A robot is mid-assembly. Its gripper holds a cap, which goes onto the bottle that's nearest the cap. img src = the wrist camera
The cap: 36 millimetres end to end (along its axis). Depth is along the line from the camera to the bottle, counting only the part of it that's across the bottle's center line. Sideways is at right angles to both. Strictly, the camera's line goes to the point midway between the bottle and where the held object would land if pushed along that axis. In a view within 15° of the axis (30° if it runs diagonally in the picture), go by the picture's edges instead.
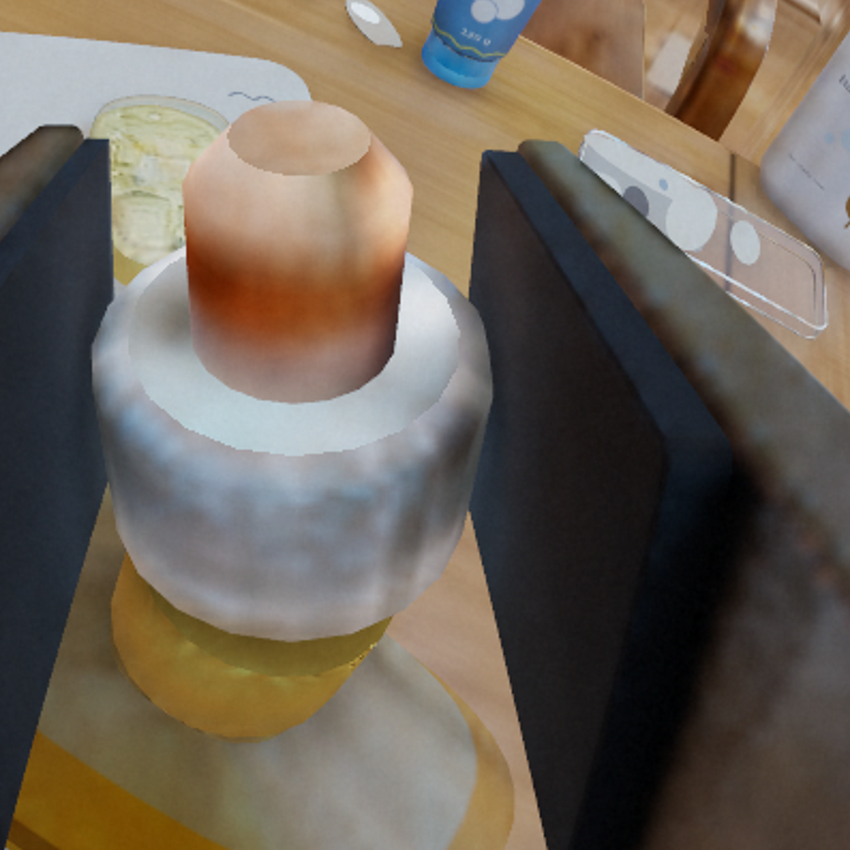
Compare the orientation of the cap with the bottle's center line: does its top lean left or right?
left
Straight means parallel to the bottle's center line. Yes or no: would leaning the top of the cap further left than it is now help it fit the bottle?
no
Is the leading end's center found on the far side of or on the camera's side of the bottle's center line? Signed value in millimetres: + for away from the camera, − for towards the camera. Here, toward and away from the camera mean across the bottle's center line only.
2.8
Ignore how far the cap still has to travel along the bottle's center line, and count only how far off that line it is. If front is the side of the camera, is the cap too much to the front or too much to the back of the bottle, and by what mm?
Too much to the back, 2.8 mm.
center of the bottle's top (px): (272, 549)
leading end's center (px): (290, 489)
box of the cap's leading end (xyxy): [116, 366, 465, 640]
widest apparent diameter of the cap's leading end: 350 px
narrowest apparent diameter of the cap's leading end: 273 px
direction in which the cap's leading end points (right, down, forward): [-0.04, 0.68, 0.73]
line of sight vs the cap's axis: 39°
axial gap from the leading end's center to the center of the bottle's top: 5.4 mm
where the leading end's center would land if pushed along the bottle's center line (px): (273, 521)
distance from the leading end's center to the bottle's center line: 3.0 mm
